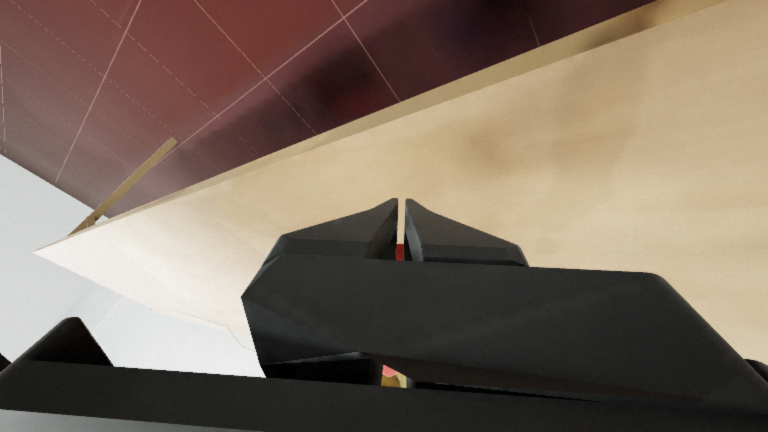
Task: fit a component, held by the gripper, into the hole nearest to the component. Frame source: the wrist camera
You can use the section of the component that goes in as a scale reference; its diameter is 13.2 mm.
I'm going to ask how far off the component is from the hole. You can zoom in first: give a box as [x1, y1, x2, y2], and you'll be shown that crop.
[330, 320, 430, 420]
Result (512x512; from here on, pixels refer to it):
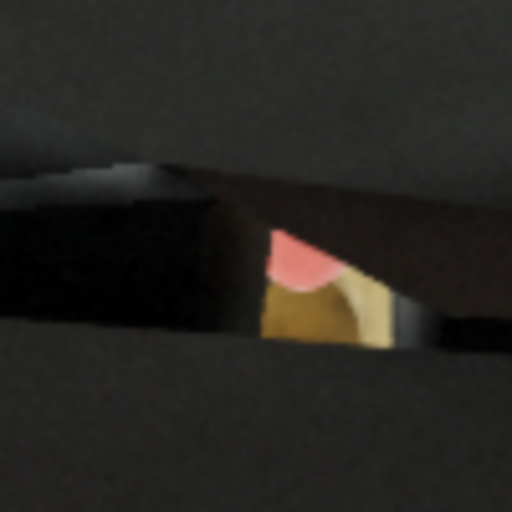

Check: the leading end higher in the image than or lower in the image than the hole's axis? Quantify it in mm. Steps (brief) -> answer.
Leading end at (302, 244), hole at (308, 324)
Gap along the axis ≈ 30.8 mm
Pushed straight in, it lands at (295, 281)
Its miss has a component of 42.6 px toward the top of the picture
Scale that way ≈ 8.25 px/mm
Offset = 42.6 / 8.25 = 5.2 mm
Final answer: 5.2 mm higher

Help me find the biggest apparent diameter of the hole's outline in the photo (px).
132

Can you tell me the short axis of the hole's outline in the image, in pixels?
117

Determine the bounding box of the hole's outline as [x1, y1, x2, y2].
[249, 259, 366, 391]

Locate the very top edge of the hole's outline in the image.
(307, 259)

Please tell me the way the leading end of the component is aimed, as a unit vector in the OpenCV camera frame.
[-0.04, 0.78, 0.62]

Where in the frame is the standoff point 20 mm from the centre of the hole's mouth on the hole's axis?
(313, 304)
